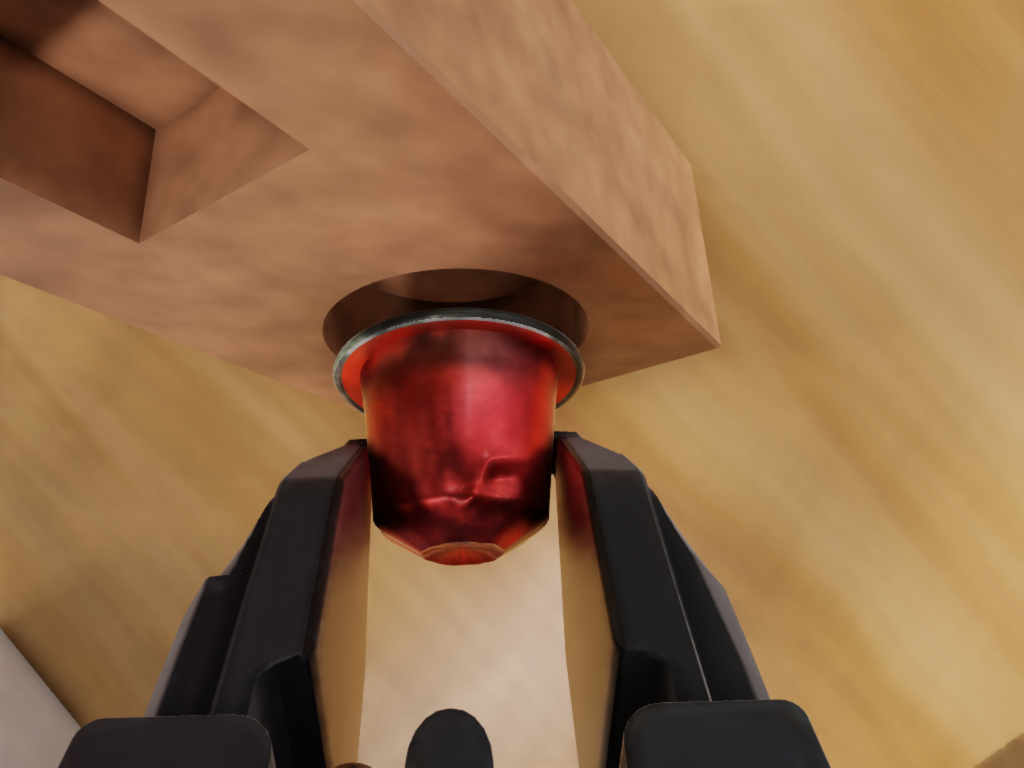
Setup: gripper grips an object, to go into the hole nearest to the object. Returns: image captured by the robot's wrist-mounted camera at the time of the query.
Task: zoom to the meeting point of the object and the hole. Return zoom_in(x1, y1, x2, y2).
zoom_in(200, 160, 710, 670)
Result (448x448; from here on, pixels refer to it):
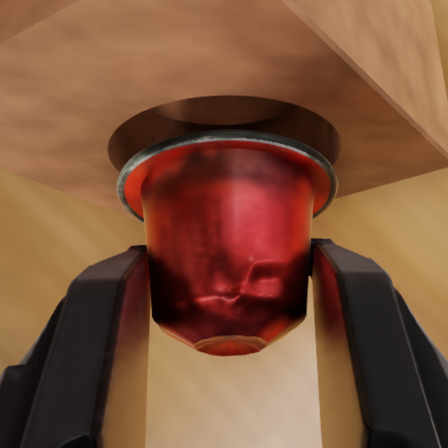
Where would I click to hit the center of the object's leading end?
(228, 187)
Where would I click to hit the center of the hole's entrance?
(226, 155)
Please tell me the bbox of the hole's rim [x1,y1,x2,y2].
[107, 95, 341, 199]
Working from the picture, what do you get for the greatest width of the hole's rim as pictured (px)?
234 px
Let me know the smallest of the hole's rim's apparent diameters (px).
103 px
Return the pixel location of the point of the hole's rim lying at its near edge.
(224, 95)
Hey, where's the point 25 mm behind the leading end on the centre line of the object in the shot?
(230, 330)
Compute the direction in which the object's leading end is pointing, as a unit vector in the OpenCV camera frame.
[-0.05, -0.88, 0.47]
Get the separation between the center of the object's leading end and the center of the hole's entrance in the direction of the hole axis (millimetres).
5 mm
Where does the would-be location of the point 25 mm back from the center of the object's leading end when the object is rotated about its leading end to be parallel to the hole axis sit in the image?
(232, 334)
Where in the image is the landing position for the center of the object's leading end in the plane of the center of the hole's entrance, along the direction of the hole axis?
(227, 163)
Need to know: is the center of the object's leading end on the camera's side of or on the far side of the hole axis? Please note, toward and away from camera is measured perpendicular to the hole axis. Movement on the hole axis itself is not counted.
Far side
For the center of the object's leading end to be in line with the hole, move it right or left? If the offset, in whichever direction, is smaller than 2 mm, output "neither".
neither
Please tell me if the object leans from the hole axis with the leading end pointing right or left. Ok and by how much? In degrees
Right, 1°
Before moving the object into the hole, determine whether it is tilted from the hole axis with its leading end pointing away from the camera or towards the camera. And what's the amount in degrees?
Away, 6°
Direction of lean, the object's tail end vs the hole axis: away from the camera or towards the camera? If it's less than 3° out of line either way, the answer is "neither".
Towards
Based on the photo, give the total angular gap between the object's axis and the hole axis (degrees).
6°
